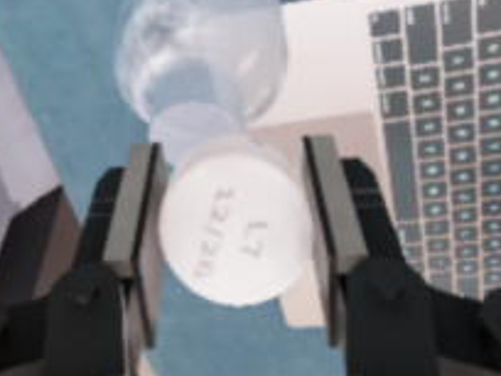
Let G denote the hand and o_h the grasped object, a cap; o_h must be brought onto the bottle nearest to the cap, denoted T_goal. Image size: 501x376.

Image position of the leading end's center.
[235, 203]
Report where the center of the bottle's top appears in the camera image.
[195, 137]
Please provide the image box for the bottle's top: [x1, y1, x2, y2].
[149, 102, 242, 170]
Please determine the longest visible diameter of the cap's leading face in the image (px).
142
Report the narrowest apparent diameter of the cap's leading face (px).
135
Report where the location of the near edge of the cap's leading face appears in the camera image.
[238, 134]
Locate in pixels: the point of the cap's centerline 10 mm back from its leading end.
[234, 219]
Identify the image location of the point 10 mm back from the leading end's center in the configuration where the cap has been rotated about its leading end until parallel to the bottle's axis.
[236, 240]
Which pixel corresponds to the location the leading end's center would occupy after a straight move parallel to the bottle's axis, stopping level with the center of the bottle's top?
[233, 122]
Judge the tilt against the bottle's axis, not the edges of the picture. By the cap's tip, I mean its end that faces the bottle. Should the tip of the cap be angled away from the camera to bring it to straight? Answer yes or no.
no
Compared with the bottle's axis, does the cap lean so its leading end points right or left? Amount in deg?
2.7 deg right
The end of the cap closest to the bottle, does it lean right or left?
It leans right.
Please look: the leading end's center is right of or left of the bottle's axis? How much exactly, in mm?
10.2 mm right
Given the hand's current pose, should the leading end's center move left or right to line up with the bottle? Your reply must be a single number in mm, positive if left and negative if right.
10.2
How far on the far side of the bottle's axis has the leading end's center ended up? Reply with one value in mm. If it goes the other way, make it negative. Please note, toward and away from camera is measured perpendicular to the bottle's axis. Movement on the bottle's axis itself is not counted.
-5.9
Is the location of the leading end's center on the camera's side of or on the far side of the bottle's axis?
Camera's side
